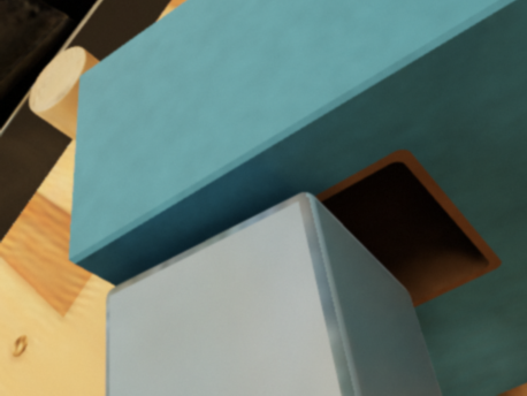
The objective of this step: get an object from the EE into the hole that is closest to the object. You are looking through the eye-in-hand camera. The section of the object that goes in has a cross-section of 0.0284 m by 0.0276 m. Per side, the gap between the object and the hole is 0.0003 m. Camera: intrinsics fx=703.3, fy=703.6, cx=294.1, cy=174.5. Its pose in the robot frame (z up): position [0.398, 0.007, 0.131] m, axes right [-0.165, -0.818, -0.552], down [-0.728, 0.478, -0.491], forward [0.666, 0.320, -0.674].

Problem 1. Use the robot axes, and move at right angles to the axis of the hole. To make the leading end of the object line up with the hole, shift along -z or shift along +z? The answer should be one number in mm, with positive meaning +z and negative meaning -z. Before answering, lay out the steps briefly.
Move right ≈ 11.7 mm, along [0.00, -0.90, -0.44]
Move to the far side ≈ 4.6 mm, along [0.00, 0.44, -0.90]
z: 11.7 × -0.44 + 4.6 × -0.9 = -9.3 mm
Answer: -9.3
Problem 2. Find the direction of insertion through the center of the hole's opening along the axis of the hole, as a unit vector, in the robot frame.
[1.00, 0.00, 0.00]
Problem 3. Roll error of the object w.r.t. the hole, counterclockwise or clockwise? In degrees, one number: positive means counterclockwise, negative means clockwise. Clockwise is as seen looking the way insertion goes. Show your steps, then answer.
Across its leading end, its midline runs from (176, 329) to (364, 241)
Matched to the hole, that would run from (179, 331) to (361, 239)
So it's rolled about 3° clockwise
Answer: -3
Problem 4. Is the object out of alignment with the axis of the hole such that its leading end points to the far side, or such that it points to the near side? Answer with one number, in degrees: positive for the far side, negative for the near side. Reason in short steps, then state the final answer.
If it were straight, the object would be seen about 57° from end-on
It's seen about 58° from end-on
Its tail end leans 58 - 57 = 1° to the far side, so its leading end points to the near side
Answer: -1
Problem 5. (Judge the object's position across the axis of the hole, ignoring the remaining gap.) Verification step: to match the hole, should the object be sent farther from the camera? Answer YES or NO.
YES
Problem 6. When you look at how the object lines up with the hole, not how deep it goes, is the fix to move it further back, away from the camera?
Yes
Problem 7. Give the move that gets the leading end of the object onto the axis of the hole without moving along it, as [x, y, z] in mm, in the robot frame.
[0.0, -8.5, -9.2]
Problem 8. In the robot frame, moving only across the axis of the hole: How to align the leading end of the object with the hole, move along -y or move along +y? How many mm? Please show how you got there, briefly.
Move right ≈ 11.7 mm, along [0.00, -0.90, -0.44]
Move to the far side ≈ 4.6 mm, along [0.00, 0.44, -0.90]
y: 11.7 × -0.9 + 4.6 × 0.44 = -8.5 mm
Answer: 8.5 mm -y
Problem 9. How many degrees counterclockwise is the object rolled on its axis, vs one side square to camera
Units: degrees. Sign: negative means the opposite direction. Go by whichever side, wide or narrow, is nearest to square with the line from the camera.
+27
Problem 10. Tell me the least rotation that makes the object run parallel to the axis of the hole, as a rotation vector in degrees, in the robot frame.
[0, 1, 1]
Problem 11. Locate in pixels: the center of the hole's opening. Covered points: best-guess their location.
(355, 266)
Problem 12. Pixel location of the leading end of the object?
(266, 287)
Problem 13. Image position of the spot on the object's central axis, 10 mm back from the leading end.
(278, 361)
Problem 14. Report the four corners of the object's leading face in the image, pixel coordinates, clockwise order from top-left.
(101, 286), (306, 182), (410, 288), (237, 364)
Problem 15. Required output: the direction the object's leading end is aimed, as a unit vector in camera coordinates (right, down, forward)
[-0.16, -0.74, 0.65]
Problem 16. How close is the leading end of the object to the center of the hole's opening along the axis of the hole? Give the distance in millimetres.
3.2 mm
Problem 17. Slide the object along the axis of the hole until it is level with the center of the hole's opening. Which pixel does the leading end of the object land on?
(262, 266)
